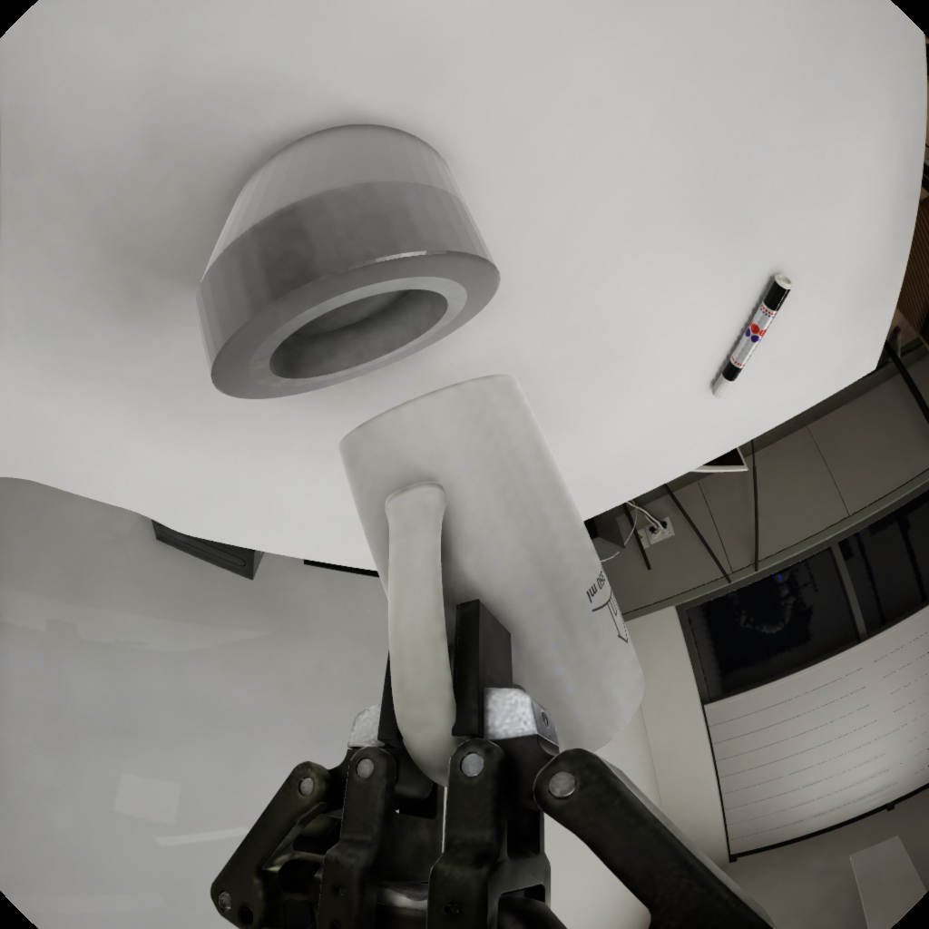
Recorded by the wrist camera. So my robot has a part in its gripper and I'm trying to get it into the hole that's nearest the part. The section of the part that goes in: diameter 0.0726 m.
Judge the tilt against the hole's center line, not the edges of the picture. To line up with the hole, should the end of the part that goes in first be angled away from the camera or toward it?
toward
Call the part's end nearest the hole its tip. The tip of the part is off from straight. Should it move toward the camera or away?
toward
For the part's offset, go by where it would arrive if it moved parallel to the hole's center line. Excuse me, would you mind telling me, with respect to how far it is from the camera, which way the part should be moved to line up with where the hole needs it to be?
Farther from the camera
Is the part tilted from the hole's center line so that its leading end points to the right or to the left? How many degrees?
0 degrees
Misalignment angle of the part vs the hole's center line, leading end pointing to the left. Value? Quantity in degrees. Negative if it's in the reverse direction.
0
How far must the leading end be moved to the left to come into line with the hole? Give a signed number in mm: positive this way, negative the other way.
+13.7
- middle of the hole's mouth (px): [359, 338]
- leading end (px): [426, 412]
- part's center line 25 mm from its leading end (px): [451, 475]
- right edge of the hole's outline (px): [448, 306]
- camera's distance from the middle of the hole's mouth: 17.2 cm
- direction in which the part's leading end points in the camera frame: [-0.37, -0.93, 0.01]
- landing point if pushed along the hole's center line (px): [392, 322]
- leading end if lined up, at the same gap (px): [393, 426]
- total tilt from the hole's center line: 2 degrees
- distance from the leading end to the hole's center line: 14.2 mm
